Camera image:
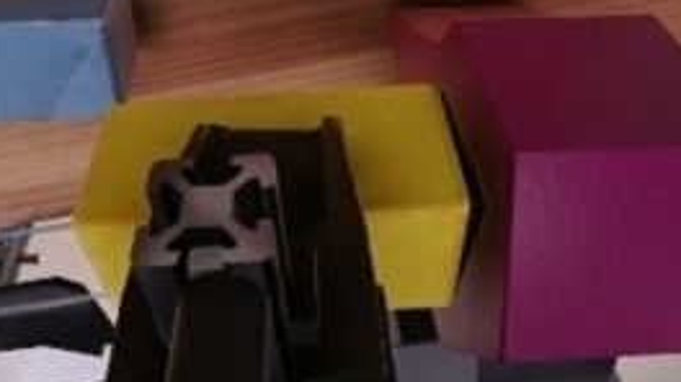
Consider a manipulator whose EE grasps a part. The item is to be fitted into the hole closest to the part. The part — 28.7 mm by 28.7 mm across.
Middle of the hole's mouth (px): (446, 194)
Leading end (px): (446, 193)
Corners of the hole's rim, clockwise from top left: (440, 84), (486, 206), (451, 305), (417, 186)
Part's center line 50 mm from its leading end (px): (167, 208)
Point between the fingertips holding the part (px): (283, 204)
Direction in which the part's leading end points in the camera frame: [1.00, -0.06, -0.08]
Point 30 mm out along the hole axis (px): (293, 200)
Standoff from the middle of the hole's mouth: 4 mm
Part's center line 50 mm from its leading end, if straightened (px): (160, 204)
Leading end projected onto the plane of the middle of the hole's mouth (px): (467, 192)
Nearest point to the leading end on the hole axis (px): (427, 194)

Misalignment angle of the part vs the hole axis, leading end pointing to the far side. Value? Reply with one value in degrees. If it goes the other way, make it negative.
-6

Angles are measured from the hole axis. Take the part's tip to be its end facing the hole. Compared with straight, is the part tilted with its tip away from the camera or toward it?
It's tilted with its tip toward the camera.

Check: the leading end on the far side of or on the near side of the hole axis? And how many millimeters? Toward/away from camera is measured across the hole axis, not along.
Near side, 12 mm

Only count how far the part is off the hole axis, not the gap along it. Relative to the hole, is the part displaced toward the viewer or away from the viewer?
Toward the viewer
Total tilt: 6 degrees
